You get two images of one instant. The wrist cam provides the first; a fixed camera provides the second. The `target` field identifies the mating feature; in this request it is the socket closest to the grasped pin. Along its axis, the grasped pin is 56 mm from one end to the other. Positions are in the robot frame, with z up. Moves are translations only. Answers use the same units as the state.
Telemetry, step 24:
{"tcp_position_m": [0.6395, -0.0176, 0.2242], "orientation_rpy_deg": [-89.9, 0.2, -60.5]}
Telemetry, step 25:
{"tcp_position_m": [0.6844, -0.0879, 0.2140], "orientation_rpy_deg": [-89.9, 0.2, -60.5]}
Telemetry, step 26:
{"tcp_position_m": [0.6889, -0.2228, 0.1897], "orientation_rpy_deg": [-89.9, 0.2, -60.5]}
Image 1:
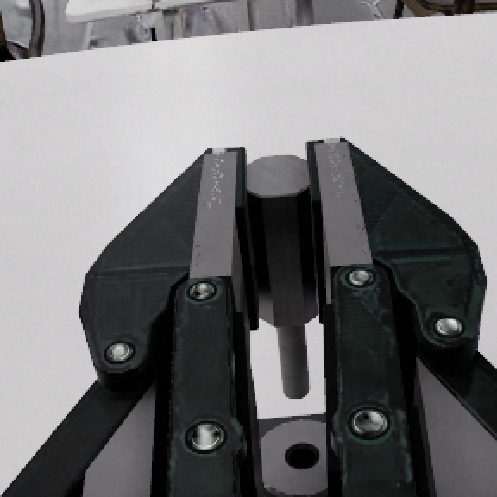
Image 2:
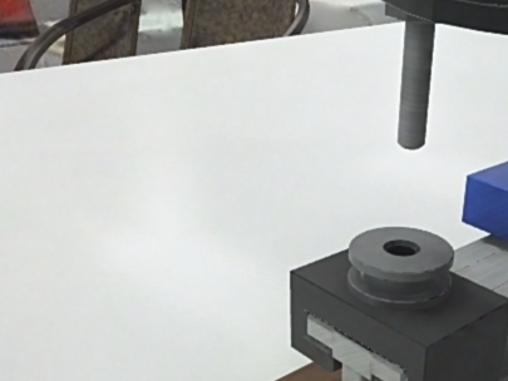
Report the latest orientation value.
[-89.9, 0.2, -60.5]

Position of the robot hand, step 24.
[0.6395, -0.0176, 0.2242]

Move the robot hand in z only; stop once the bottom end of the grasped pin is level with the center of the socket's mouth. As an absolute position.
[0.6889, -0.2228, 0.1658]
